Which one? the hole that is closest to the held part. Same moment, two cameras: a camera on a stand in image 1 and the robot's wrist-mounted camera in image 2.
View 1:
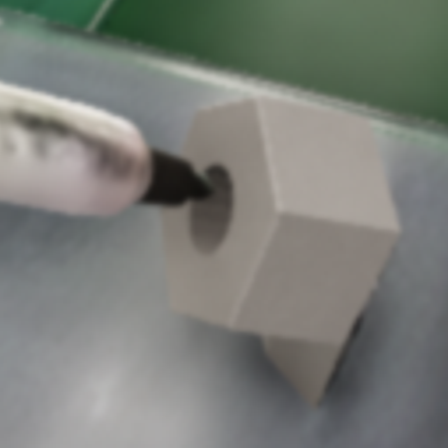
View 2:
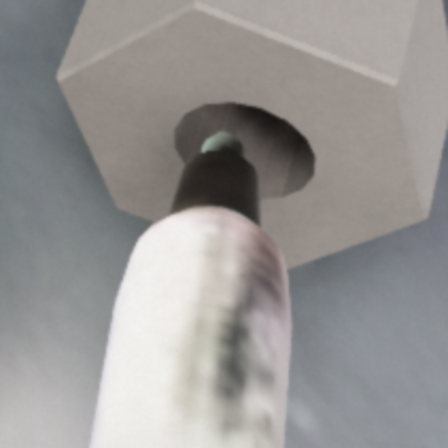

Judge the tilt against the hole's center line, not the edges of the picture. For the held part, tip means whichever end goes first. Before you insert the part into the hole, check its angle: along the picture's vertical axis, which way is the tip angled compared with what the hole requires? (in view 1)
Down
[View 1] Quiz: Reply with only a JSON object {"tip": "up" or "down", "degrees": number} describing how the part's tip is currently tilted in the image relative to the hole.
{"tip": "down", "degrees": 2}
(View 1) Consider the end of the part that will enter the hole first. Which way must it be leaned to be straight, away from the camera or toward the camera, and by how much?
Toward the camera, 13°
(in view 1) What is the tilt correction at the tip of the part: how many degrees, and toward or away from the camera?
13° toward the camera
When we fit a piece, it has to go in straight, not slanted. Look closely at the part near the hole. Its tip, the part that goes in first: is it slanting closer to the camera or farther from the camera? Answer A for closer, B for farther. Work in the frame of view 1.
B
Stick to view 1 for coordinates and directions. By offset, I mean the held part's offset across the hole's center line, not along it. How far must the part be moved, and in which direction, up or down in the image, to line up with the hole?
3 mm down
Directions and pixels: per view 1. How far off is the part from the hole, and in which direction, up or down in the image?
3 mm up
